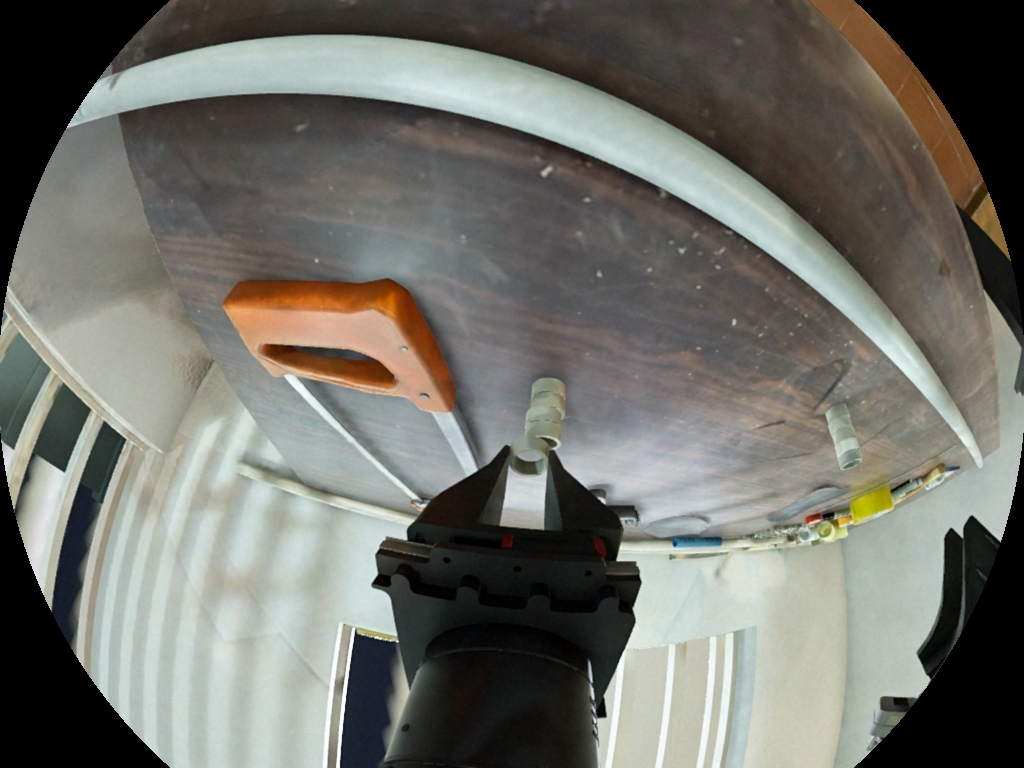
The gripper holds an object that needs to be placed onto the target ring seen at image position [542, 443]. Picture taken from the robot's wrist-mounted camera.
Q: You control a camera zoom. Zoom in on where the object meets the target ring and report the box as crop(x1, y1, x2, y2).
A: crop(470, 380, 580, 490)
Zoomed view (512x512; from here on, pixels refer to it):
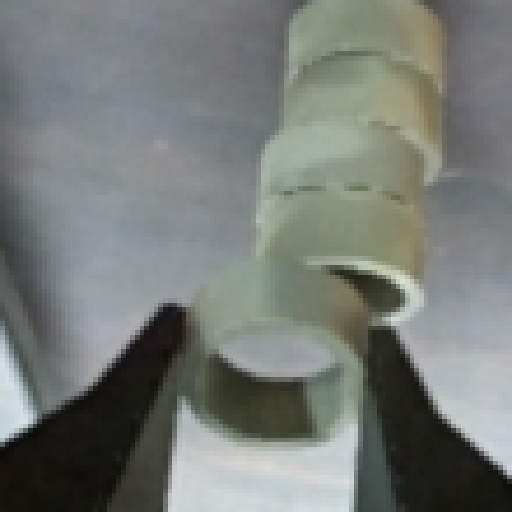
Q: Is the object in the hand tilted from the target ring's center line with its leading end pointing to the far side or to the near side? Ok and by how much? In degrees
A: 22° to the far side
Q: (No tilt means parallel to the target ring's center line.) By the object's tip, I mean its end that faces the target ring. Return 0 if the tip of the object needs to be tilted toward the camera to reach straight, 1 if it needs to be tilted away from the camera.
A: 0
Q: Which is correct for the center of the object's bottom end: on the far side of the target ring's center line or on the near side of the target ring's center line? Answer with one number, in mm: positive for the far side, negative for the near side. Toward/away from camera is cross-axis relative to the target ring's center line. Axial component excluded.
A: -12
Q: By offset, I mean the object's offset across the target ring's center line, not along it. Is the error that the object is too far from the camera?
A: No
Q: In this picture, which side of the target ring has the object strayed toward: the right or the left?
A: It has strayed toward the left.
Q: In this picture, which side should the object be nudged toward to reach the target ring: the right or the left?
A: It should be nudged toward the right.
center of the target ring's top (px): [338, 296]
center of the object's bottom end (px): [280, 325]
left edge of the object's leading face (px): [188, 319]
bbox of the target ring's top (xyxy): [255, 257, 423, 331]
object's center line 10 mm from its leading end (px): [274, 386]
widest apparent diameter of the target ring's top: 168 px
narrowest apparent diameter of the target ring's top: 73 px
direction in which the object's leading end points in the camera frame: [0.10, -0.53, 0.84]
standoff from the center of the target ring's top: 10 mm
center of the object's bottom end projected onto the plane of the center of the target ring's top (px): [286, 250]
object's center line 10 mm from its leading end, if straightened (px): [274, 405]
